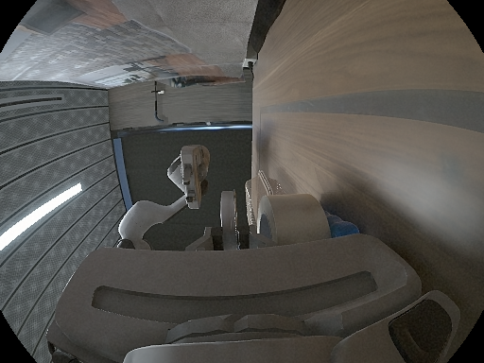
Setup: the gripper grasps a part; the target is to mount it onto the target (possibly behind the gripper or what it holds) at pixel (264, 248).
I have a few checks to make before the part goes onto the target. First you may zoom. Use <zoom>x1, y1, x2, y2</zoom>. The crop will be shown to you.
<zoom>130, 60, 420, 350</zoom>
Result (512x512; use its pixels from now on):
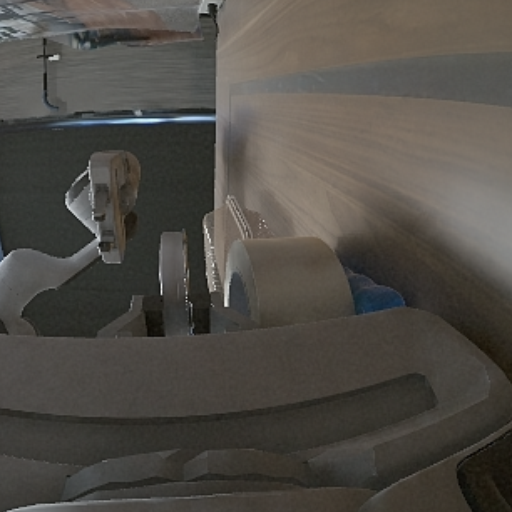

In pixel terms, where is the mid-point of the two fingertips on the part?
[177, 304]

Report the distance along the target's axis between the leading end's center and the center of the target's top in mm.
28.9 mm

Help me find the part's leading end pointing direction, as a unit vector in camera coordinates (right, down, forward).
[1.00, -0.04, 0.07]

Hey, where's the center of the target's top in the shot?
[237, 333]

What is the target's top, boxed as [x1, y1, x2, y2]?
[223, 239, 260, 426]

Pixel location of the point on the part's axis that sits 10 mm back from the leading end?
[172, 300]

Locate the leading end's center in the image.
[188, 299]

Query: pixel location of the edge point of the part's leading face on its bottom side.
[192, 370]

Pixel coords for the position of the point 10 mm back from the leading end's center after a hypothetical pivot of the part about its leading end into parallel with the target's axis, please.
[172, 300]

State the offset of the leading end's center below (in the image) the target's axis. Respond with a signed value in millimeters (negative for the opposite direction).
-22.3

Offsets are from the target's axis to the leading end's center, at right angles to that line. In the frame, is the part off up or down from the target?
up
